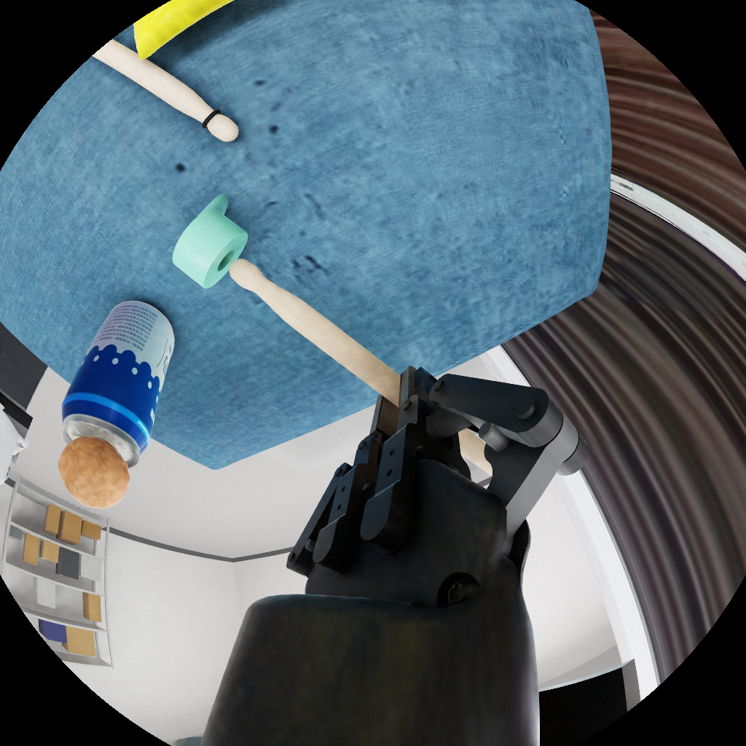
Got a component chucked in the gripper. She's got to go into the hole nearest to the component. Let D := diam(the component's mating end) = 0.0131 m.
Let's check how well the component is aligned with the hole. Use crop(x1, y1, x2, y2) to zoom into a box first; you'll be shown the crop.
crop(190, 210, 320, 340)
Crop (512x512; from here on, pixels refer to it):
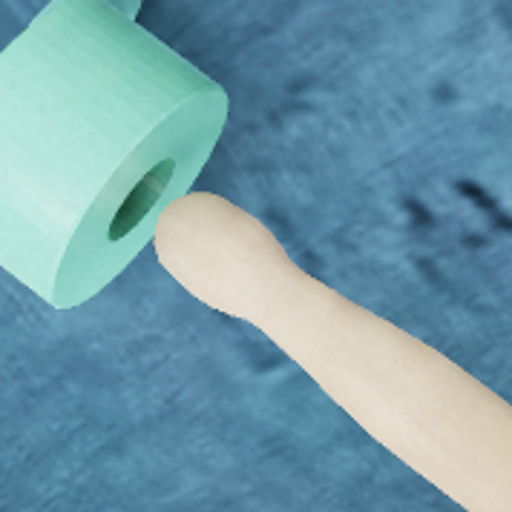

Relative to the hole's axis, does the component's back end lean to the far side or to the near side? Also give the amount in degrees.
8° to the near side

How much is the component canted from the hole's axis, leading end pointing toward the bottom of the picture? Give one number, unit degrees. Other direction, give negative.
0
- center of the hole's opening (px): (141,199)
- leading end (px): (166,212)
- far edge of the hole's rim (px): (151,207)
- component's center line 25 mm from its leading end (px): (300,314)
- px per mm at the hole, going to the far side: 1.9
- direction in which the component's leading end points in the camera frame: [-0.78, -0.60, -0.20]
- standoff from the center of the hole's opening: 3.7 mm
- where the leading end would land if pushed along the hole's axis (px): (146,197)
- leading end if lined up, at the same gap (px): (161,215)
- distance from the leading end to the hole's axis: 1.7 mm
